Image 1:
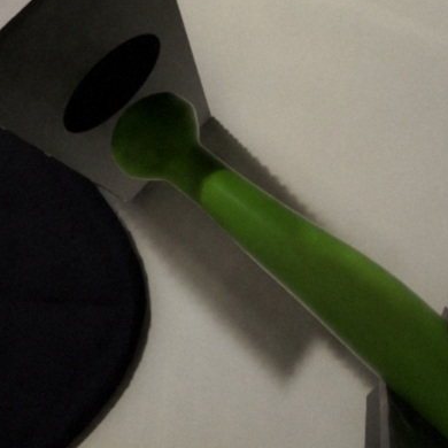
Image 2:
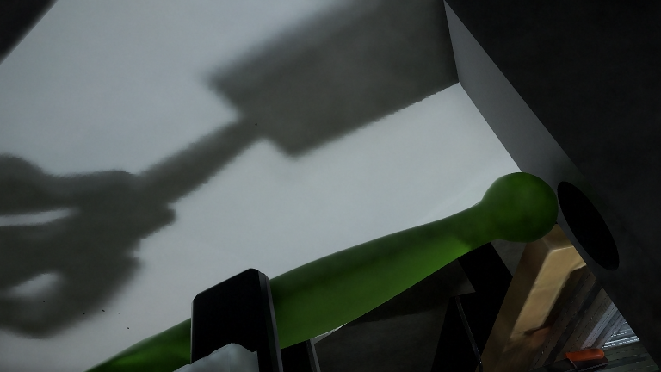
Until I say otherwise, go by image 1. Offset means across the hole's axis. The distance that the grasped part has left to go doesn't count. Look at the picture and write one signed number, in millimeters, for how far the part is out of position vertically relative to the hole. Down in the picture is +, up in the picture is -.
+2 mm
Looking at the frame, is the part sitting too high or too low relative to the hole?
Too low
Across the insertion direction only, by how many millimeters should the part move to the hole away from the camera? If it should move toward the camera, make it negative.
-9 mm
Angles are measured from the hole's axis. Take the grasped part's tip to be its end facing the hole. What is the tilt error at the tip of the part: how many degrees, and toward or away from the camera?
3° toward the camera
